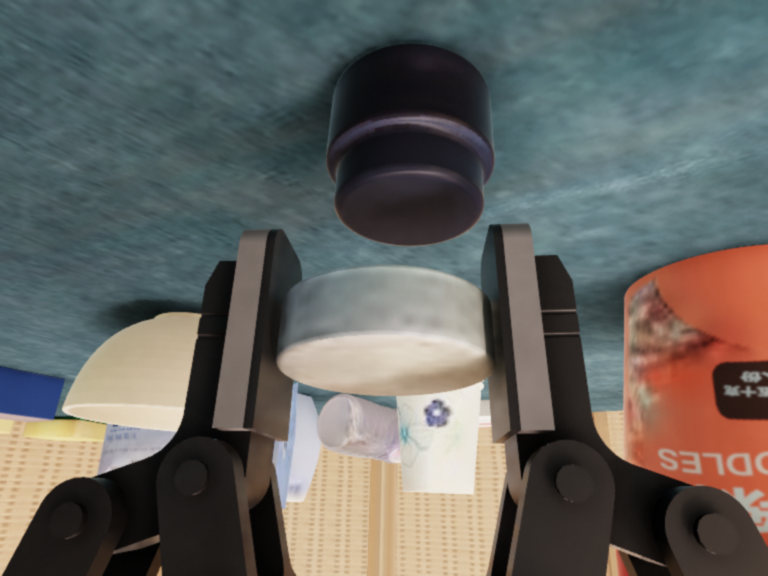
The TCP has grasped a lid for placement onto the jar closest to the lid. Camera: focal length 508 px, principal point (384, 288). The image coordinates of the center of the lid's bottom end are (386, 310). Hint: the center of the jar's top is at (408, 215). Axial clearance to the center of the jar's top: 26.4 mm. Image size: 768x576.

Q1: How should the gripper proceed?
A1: Tilt the lid's rear end 3° away from the viewer, pivoting on its leading end. Move the lid 3.8 mm to the right and 8.6 mm away from the viewer. Then guide it straight on.
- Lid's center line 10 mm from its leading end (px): (385, 359)
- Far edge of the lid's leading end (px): (387, 343)
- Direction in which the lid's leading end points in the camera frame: [0.02, -0.91, 0.42]
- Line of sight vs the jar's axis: 60°
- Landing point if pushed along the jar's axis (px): (391, 194)
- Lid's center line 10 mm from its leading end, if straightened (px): (384, 360)
